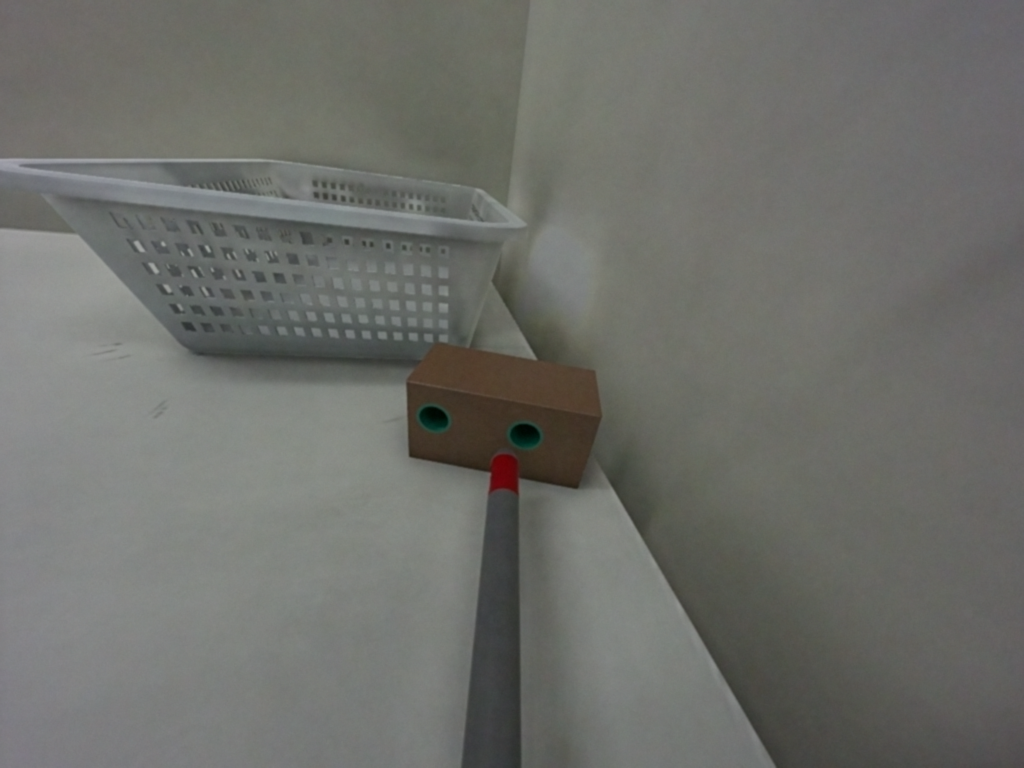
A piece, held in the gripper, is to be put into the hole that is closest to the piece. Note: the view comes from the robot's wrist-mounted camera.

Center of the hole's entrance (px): (524, 435)
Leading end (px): (505, 454)
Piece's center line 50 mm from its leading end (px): (500, 556)
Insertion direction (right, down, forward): [0.13, -0.51, 0.85]
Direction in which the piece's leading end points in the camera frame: [0.01, -0.46, 0.89]
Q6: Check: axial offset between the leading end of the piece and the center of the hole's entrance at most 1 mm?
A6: No
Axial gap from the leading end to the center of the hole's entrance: 14.3 mm
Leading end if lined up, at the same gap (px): (521, 456)
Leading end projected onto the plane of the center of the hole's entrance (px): (509, 433)
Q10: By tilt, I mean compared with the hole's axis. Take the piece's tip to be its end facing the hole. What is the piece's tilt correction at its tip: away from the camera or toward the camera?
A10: The tip needs 4° toward the camera.
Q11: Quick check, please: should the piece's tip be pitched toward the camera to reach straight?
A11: Yes
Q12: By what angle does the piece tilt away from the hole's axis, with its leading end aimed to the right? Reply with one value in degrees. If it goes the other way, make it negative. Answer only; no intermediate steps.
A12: -6
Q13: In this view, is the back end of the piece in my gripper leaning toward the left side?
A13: No
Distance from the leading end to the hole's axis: 7.3 mm
